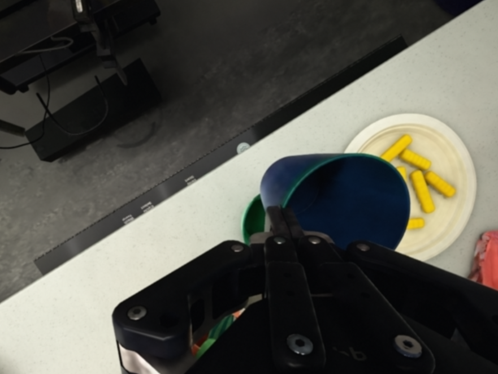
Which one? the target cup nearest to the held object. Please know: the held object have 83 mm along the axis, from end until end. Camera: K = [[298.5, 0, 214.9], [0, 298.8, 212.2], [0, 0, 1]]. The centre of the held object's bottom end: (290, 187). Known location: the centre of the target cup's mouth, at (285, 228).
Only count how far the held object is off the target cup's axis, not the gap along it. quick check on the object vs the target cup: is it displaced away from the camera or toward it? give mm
toward the camera, 10.9 mm
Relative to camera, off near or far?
Near
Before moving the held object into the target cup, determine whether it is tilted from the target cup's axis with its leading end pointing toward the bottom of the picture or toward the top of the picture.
Up
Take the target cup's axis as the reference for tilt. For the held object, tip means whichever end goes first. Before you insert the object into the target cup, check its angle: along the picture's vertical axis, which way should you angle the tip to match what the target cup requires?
Down
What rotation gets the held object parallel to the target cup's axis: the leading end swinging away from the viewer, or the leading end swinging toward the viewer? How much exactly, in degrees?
Away, 6°
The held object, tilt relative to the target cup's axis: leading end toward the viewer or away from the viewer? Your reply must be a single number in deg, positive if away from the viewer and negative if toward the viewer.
-6
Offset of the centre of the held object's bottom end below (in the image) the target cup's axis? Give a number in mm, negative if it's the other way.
-35.5
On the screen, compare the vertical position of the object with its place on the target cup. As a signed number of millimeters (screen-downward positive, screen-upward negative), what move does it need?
+35.5 mm
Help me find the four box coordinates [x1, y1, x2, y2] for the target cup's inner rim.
[244, 186, 325, 269]
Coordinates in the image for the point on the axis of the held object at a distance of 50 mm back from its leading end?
(318, 206)
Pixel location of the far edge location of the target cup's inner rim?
(324, 235)
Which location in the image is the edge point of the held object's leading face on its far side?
(318, 191)
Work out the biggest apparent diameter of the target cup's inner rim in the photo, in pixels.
84 px
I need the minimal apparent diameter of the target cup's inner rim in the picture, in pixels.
80 px
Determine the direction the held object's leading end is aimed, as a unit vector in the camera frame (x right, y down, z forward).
[-0.14, -0.33, 0.93]
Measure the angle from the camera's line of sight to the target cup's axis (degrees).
20°
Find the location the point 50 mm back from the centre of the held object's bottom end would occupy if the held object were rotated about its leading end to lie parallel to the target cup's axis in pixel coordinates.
(315, 186)
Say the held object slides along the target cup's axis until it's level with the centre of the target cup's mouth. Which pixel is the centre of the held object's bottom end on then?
(281, 187)
